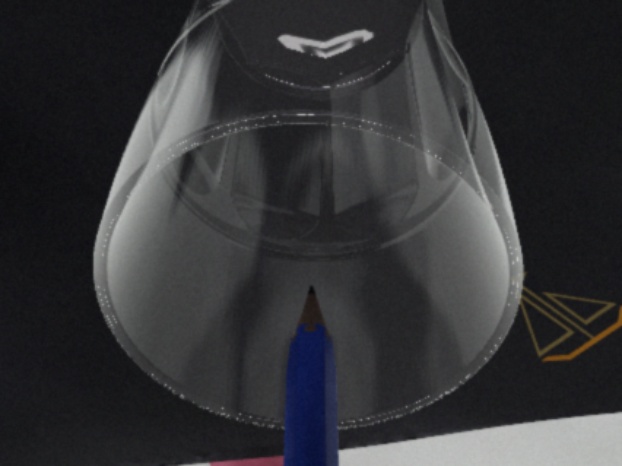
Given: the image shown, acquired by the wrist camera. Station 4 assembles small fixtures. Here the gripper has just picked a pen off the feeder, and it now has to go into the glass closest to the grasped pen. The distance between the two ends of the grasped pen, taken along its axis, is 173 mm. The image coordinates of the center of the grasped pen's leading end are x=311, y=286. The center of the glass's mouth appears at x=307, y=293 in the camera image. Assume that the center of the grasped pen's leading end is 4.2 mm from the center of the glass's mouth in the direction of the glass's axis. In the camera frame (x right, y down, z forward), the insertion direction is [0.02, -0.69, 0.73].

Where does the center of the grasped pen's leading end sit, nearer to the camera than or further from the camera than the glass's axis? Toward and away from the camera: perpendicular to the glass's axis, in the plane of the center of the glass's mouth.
nearer
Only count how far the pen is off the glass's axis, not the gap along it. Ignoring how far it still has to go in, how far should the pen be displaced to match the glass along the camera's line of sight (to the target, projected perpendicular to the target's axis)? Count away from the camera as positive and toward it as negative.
+5.7 mm
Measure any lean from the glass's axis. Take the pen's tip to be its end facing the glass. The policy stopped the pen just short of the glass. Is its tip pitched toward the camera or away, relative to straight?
Its tip is pitched away from the camera.
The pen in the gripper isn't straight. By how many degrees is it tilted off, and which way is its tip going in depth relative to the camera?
7°, tip away from the camera
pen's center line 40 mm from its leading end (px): x=311, y=444
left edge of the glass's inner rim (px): x=105, y=286
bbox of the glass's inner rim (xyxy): [106, 125, 510, 425]
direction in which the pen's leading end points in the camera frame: [0.00, -0.60, 0.80]
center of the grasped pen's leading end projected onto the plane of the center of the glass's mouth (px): x=312, y=270
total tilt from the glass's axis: 7°
